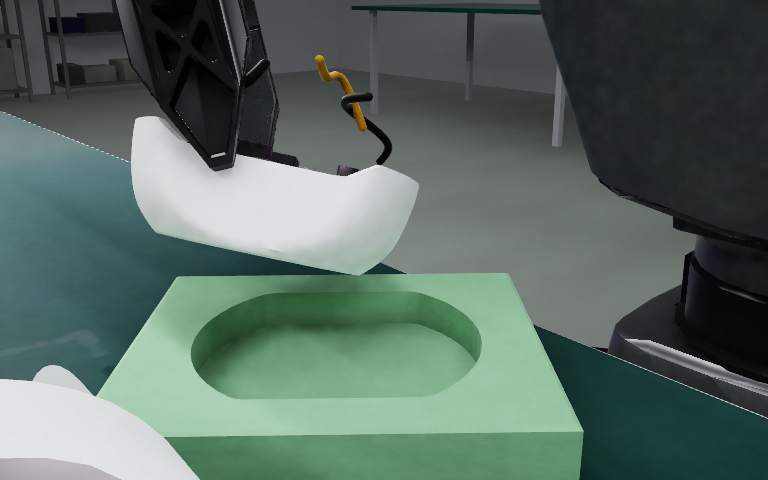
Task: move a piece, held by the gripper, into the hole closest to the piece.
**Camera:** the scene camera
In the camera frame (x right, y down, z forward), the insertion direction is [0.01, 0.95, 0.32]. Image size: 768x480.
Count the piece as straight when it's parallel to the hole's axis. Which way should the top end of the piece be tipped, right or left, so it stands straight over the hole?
It should be tipped left.
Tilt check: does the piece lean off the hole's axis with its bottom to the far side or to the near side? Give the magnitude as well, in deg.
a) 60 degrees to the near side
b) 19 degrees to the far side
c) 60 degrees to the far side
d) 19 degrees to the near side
d
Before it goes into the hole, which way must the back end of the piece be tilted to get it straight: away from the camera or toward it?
The back end must be tilted 19° toward the camera.
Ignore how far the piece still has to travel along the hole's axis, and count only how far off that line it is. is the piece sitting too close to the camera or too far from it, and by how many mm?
too far from the camera, 13.4 mm
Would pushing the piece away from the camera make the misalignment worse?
Yes
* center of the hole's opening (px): [337, 337]
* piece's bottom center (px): [259, 254]
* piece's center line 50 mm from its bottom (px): [296, 85]
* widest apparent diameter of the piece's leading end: 219 px
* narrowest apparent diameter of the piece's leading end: 5 px
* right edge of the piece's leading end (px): [364, 276]
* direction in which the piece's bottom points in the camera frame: [-0.21, 0.98, -0.04]
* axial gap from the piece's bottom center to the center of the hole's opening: 21.4 mm
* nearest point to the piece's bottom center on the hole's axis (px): [335, 266]
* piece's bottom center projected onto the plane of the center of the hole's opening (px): [263, 322]
